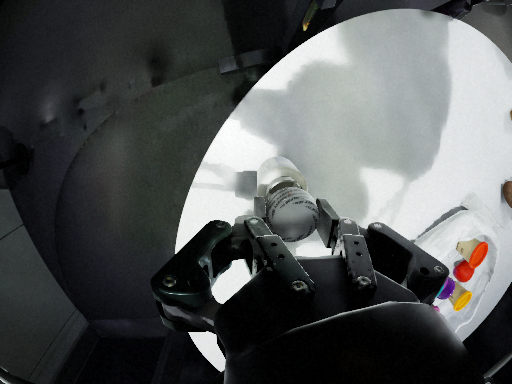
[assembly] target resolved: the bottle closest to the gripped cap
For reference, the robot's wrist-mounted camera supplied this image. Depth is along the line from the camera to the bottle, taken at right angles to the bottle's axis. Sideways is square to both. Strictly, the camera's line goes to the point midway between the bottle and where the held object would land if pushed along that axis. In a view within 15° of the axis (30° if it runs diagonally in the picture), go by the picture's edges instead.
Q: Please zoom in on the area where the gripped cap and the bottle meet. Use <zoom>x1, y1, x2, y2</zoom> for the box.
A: <zoom>230, 150, 330, 250</zoom>
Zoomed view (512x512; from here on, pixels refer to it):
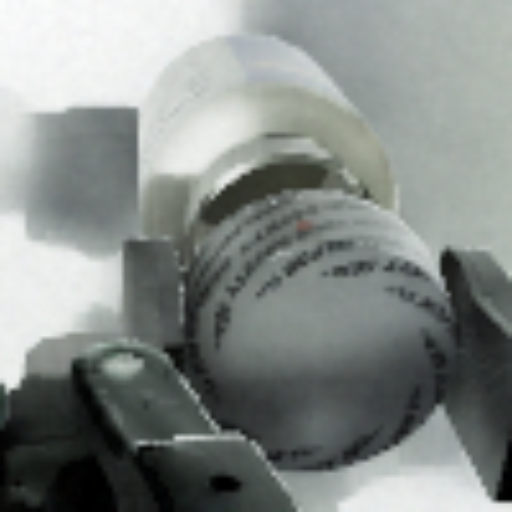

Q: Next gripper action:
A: Tilt the gripped cap's back end 4° right and 11° towards the camera, pivoting on its leading end. Move the gripped cap 2 mm towards the camera. Then slide it straight on.

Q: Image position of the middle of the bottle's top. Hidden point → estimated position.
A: (286, 252)

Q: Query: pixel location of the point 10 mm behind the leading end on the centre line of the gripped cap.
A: (313, 336)

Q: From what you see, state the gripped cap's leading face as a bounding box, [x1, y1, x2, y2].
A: [181, 188, 424, 395]

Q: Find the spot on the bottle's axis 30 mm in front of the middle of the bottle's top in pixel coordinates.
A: (315, 325)

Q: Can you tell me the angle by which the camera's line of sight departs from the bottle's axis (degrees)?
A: 21

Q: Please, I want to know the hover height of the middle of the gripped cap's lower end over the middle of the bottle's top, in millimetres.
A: 15

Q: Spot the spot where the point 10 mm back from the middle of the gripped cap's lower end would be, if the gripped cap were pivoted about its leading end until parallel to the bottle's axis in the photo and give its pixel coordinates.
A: (314, 323)

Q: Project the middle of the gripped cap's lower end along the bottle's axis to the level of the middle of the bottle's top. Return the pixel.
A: (290, 263)
